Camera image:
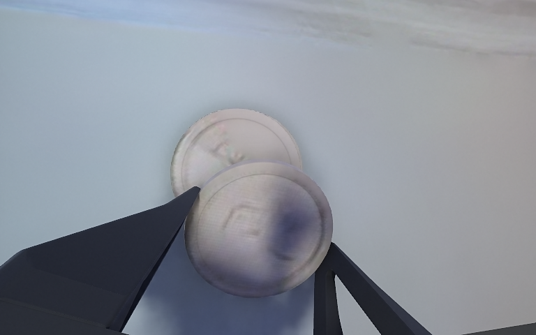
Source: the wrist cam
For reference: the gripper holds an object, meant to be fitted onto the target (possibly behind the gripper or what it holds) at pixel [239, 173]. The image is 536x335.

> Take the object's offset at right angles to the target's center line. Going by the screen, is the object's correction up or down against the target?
The correction is up on the screen.

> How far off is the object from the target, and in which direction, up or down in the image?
29.2 mm down

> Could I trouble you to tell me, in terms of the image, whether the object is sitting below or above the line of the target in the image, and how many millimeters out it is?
Below, 29.2 mm

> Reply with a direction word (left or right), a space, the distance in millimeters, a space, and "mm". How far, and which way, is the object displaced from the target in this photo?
right 10.4 mm

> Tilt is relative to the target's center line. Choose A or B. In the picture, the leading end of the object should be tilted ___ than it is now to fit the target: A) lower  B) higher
A
